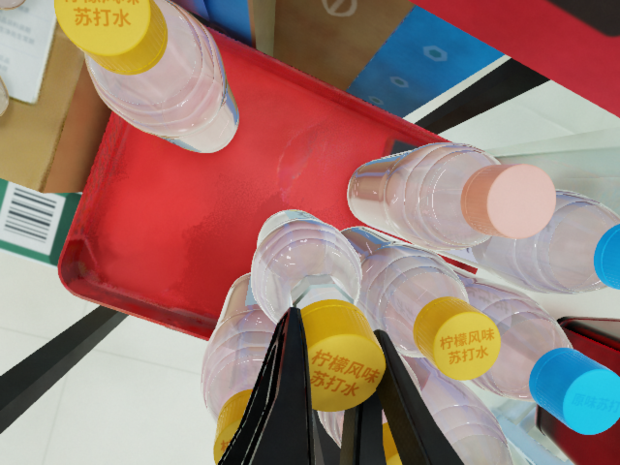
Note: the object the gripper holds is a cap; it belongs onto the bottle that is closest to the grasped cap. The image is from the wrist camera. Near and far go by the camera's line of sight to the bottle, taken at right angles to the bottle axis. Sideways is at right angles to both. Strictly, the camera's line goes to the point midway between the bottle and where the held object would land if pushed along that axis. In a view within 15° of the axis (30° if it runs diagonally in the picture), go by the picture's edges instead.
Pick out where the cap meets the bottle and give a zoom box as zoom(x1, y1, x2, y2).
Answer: zoom(220, 240, 400, 420)
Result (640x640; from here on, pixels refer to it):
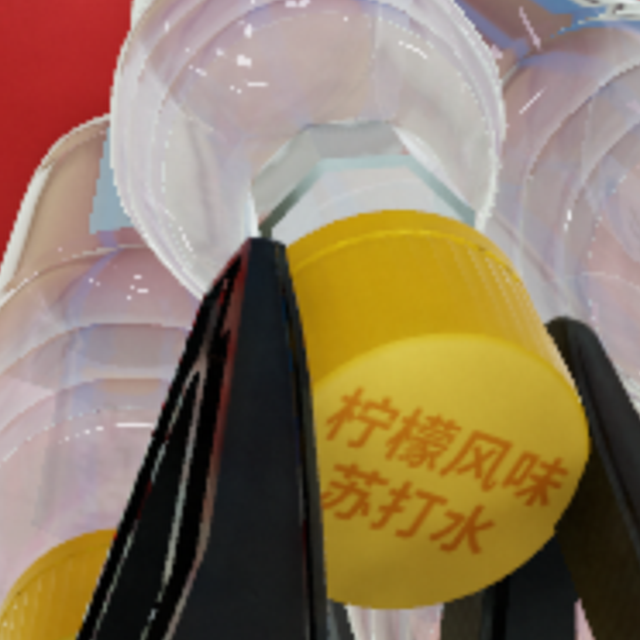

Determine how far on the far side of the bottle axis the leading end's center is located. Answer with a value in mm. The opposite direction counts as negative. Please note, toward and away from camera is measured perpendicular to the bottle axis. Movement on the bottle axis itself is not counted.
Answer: 2.6

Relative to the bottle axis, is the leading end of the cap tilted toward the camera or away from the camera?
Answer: Toward
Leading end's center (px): [378, 346]
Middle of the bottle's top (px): [369, 263]
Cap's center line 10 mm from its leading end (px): [403, 413]
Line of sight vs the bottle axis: 22 degrees
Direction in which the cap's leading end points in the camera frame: [-0.18, -0.35, 0.92]
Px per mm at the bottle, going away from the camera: 8.6

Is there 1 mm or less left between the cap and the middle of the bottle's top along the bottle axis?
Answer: No
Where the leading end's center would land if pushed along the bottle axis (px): [357, 292]
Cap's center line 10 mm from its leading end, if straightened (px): [396, 391]
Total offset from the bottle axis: 3.6 mm
